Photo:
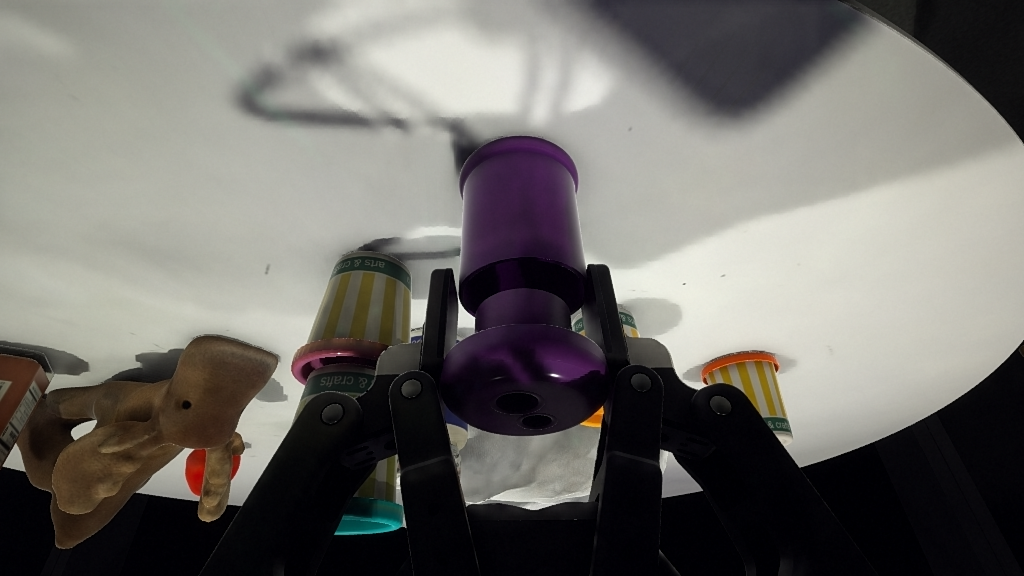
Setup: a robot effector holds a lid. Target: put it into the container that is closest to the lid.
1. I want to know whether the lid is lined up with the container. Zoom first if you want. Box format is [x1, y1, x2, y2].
[330, 200, 640, 510]
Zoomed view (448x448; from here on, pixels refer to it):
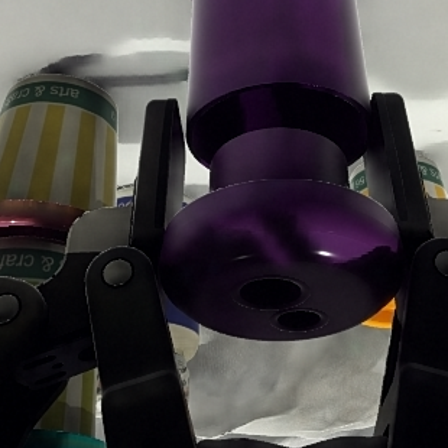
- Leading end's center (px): (278,171)
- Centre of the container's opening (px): (280,140)
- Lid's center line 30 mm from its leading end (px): (282,305)
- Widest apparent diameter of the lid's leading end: 137 px
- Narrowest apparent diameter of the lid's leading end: 81 px
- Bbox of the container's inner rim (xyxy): [193, 88, 366, 181]
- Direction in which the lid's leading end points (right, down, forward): [-0.01, -0.77, 0.64]
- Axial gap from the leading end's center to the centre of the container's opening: 11 mm
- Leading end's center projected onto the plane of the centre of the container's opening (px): (276,128)

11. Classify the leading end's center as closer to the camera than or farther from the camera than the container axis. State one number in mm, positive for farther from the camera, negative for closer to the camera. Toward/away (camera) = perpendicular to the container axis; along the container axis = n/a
-5

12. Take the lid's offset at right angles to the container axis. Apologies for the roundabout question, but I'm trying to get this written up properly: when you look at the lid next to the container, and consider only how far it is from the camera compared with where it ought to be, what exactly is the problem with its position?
It's too close to the camera

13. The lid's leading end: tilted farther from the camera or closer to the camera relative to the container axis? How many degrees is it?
Farther, 6°

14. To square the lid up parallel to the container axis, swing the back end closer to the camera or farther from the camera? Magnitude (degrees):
Farther, 6°
